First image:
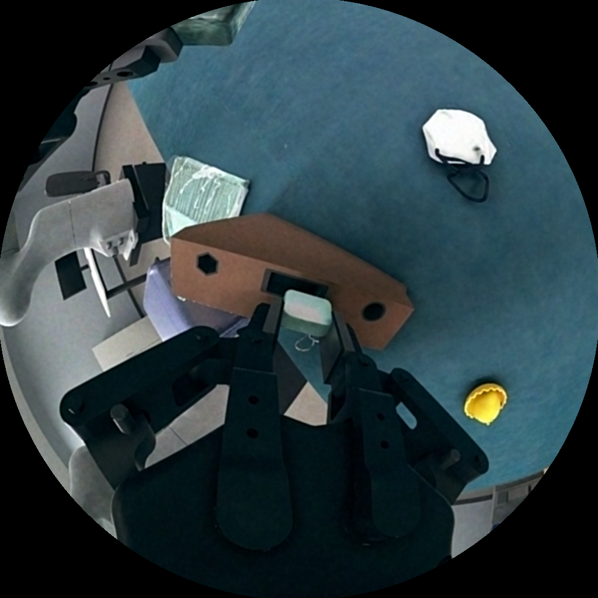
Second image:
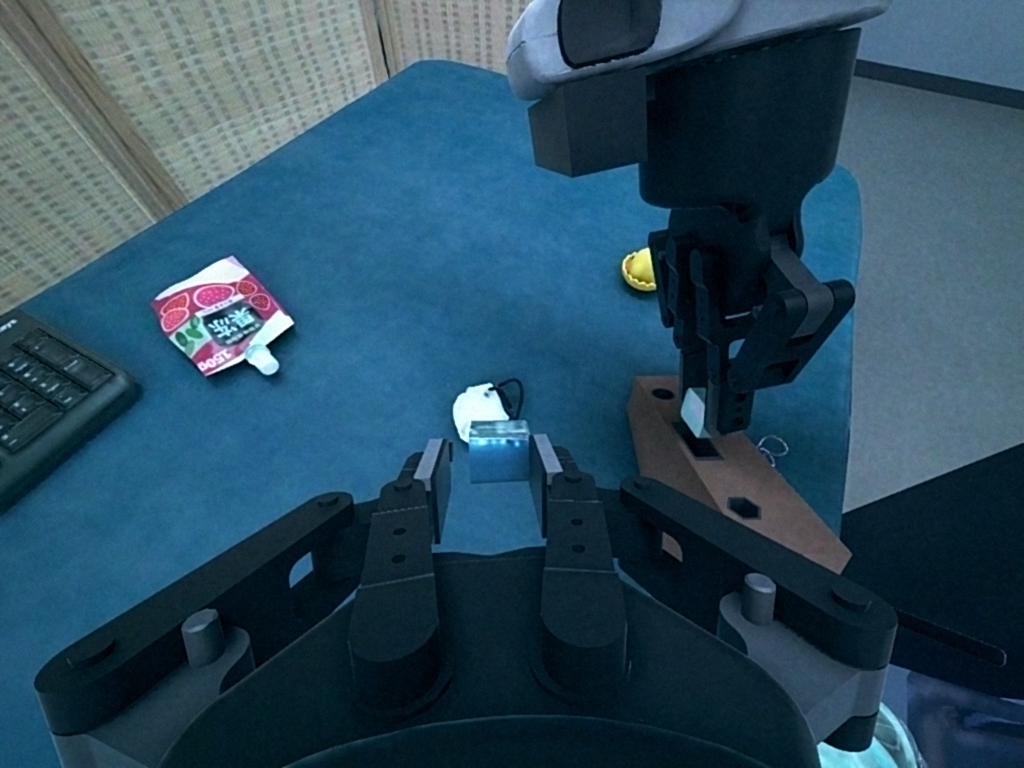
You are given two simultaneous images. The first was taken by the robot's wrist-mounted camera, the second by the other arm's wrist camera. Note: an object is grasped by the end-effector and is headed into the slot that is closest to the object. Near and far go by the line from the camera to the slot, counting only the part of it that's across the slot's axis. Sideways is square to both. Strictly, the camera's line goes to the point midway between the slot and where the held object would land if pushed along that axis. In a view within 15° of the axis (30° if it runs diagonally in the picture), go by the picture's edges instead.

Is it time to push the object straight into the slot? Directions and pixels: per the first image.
Not yet. Shift the object 8.0 mm left and 5.7 mm closer to the camera. Then slide it straight in.
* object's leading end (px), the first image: (306, 301)
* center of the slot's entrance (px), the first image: (293, 288)
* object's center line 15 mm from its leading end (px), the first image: (305, 317)
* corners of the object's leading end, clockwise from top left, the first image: (287, 288), (330, 300), (324, 312), (283, 301)
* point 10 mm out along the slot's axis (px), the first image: (292, 298)
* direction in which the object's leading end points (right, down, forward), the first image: [0.07, -0.57, 0.82]
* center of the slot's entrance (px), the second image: (695, 439)
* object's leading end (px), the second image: (696, 426)
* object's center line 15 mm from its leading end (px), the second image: (702, 405)
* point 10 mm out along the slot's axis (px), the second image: (699, 426)
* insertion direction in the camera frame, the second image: [0.00, 0.87, 0.49]
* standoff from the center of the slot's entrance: 3.6 mm
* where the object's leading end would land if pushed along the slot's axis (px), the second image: (694, 430)
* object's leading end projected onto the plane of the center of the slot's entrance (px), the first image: (306, 297)
